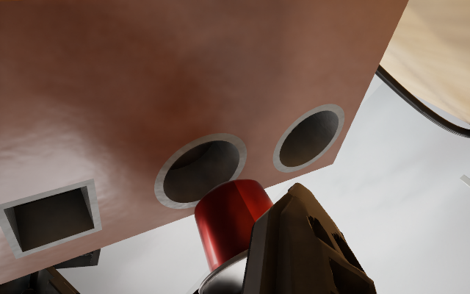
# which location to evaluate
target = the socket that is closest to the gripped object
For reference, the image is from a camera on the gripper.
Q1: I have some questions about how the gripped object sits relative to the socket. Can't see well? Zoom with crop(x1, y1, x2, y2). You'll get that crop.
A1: crop(120, 90, 320, 290)
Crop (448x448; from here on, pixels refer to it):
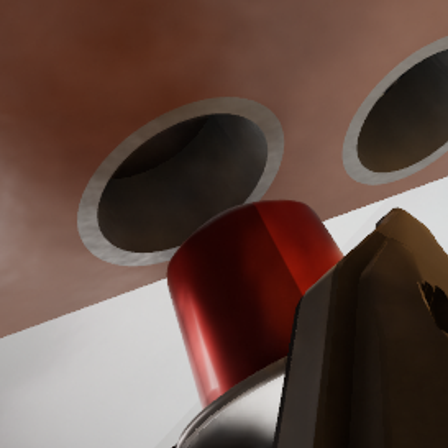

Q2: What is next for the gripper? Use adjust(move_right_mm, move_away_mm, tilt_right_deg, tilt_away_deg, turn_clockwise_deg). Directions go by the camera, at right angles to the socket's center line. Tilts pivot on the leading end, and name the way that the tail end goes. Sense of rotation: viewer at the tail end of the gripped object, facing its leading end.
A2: adjust(-2.5, -3.9, 8, -5, 0)

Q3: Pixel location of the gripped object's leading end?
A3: (232, 225)

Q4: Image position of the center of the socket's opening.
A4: (186, 186)

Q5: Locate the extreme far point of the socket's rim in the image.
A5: (214, 228)

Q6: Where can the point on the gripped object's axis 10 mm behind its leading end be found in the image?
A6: (258, 283)

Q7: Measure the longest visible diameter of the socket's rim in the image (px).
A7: 190

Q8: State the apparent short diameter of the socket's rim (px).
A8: 110

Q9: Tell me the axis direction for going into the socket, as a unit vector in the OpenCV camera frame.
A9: [-0.49, -0.64, 0.59]

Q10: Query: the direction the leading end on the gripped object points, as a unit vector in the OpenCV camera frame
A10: [-0.39, -0.76, 0.52]

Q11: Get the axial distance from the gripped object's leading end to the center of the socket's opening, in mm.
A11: 7.7

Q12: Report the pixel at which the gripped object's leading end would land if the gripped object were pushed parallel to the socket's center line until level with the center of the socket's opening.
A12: (208, 189)

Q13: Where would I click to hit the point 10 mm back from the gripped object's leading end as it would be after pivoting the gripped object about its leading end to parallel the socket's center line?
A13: (265, 276)

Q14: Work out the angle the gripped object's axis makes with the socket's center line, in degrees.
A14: 10
